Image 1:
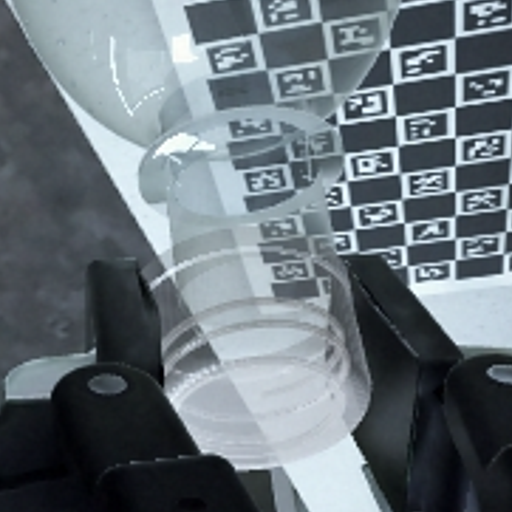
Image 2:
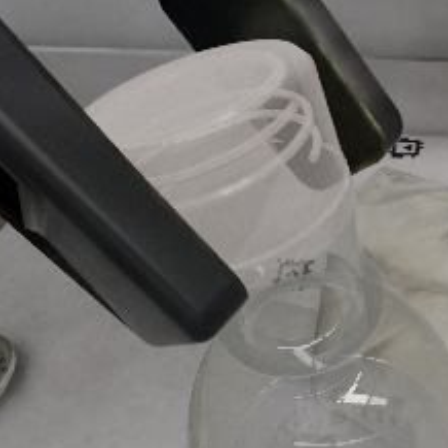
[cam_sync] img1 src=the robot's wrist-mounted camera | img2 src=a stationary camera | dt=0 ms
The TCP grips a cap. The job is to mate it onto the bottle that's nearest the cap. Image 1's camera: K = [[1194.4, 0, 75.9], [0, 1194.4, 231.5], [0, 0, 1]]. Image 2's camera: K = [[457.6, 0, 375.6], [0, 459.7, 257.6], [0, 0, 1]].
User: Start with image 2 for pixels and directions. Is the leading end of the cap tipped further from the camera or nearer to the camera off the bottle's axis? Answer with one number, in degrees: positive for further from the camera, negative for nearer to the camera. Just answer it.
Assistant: -7

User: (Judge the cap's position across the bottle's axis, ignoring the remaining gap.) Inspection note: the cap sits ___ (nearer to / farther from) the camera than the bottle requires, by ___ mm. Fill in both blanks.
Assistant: Nearer to, 1 mm

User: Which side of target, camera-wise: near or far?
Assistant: Near.

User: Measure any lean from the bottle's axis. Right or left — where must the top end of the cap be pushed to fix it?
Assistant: It must be pushed to the right.

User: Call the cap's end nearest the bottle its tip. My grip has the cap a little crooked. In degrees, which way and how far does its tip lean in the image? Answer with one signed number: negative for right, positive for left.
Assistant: -8°
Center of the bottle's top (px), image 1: (242, 182)
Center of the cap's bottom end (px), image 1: (237, 297)
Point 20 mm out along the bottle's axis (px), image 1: (261, 302)
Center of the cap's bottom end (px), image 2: (252, 217)
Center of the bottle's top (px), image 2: (298, 291)
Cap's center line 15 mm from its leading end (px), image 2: (204, 121)
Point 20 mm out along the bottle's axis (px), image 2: (275, 205)
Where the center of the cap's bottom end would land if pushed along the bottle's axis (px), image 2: (279, 302)
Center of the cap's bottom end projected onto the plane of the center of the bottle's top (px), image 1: (220, 178)

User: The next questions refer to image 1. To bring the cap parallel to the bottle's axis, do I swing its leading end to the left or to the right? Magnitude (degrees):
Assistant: Right, 1 degree

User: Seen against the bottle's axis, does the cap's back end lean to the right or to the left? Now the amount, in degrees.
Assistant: Right, 1 degree
